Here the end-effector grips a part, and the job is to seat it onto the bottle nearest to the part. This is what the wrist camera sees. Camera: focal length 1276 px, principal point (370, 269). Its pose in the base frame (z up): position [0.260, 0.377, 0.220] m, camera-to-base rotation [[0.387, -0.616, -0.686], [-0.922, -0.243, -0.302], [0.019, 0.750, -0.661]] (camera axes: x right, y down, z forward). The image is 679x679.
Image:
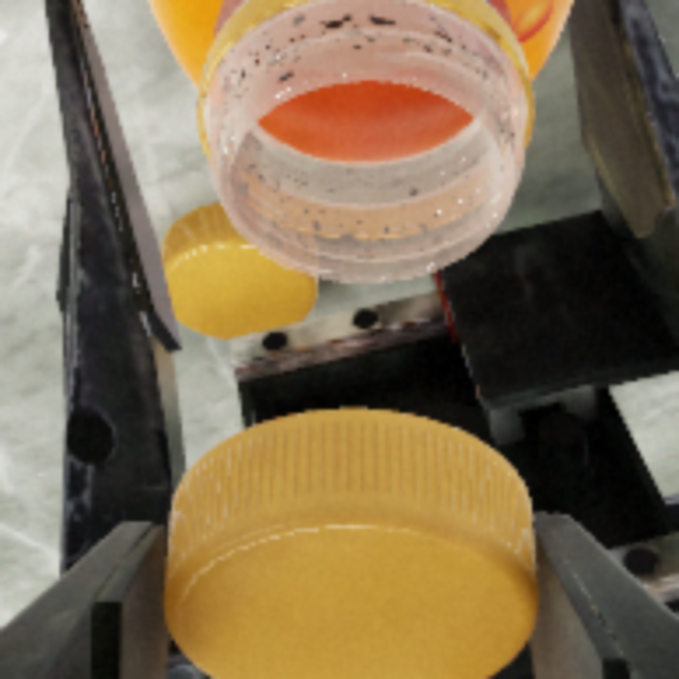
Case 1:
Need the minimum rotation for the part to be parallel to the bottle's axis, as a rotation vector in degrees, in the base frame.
[2, -4, 0]
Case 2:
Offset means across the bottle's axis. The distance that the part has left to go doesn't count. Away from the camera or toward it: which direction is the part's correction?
Toward the camera.
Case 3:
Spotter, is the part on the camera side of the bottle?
No
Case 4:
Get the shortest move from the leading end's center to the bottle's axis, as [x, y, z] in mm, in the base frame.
[22.0, 6.7, 0.0]
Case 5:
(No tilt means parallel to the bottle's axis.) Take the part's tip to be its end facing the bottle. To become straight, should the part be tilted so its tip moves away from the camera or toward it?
It should be tilted so its tip moves toward the camera.
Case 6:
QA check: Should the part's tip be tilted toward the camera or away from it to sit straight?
The tip should be tilted 5° toward the camera.
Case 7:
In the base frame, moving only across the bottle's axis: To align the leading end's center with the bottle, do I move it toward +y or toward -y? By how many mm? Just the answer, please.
6.7 mm +y
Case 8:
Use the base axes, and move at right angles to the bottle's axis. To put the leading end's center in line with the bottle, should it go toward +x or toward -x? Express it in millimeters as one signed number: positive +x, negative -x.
22.0
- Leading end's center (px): (351, 524)
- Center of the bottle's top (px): (367, 186)
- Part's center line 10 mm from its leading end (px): (351, 602)
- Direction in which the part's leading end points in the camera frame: [-0.01, -0.69, 0.72]
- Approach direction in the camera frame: [-0.02, -0.75, 0.66]
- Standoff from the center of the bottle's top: 30.7 mm
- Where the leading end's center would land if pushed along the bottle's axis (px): (349, 313)
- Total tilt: 5°
